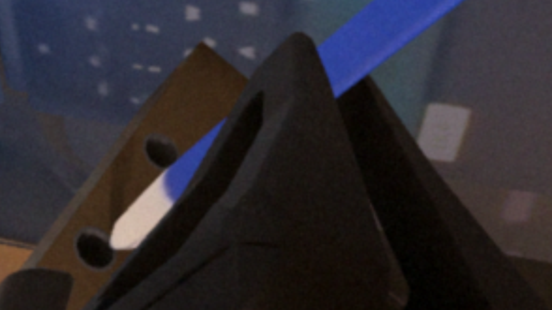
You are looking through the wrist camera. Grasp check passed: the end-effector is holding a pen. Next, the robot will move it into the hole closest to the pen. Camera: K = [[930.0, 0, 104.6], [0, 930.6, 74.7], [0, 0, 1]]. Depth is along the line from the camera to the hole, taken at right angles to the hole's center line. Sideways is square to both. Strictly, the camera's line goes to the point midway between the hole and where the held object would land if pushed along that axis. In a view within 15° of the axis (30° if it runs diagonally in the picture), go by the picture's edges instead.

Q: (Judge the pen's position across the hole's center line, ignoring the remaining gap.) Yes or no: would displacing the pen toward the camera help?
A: Yes

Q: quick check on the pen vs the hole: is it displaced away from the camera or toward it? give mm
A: away from the camera, 4.4 mm

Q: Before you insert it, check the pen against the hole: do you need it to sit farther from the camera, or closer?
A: Closer

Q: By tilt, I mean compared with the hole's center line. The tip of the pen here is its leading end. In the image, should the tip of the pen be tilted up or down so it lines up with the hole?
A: down

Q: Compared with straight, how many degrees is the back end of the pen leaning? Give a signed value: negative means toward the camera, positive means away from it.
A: -2°
